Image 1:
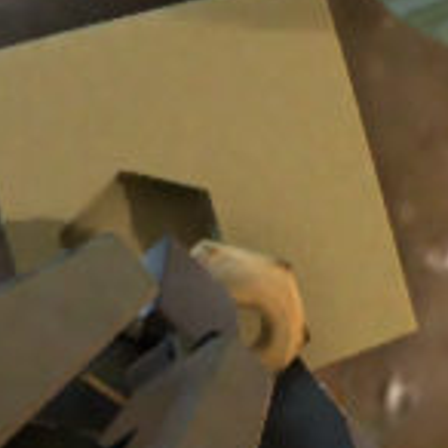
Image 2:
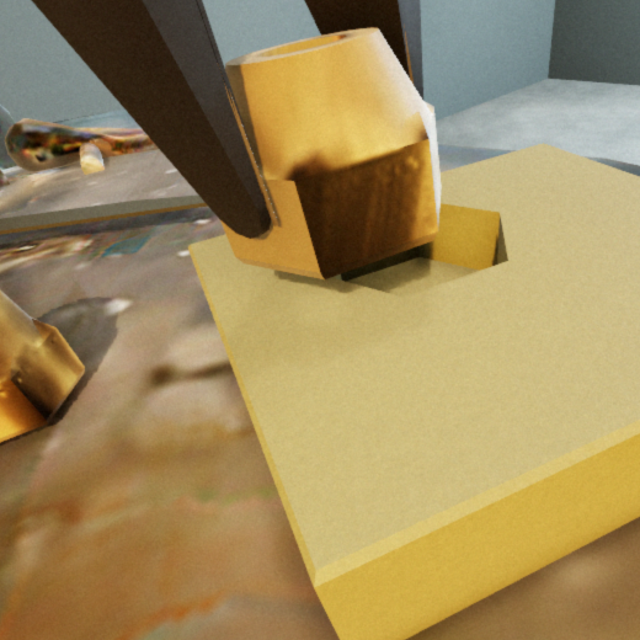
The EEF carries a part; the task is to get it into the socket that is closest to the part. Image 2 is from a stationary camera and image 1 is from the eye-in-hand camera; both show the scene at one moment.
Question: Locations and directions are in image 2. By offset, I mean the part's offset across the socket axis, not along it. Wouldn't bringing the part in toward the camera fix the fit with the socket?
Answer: No
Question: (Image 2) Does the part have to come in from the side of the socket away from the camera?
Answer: No
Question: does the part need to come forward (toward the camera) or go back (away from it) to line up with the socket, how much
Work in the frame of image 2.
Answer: back, 13.4 mm
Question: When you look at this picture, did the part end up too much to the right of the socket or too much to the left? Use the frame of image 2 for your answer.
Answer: left
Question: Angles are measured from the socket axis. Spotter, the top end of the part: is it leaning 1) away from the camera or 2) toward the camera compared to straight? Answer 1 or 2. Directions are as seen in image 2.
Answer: 1
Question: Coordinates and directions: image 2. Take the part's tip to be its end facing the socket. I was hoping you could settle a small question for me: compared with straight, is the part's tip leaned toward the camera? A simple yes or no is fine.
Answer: Yes
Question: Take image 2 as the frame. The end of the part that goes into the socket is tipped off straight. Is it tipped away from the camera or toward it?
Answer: toward
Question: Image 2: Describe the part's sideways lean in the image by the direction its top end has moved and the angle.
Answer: Left, 3°
